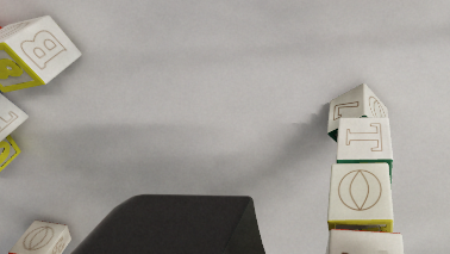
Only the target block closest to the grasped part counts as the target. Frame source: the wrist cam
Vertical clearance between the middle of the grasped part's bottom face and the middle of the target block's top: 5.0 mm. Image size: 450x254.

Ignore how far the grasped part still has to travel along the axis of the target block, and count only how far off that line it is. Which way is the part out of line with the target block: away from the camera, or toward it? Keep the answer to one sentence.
It is out of line toward the camera.
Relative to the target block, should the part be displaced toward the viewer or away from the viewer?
Away from the viewer
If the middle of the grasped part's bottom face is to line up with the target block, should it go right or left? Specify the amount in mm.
0.2 mm left
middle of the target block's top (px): (361, 238)
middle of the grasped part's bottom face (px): (361, 241)
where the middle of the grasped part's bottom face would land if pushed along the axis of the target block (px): (361, 229)
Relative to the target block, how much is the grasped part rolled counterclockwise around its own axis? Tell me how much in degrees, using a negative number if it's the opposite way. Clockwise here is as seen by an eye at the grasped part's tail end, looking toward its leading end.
-9
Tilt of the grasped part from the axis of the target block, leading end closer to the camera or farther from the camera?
closer
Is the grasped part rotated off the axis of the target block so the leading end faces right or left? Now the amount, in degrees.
1° right
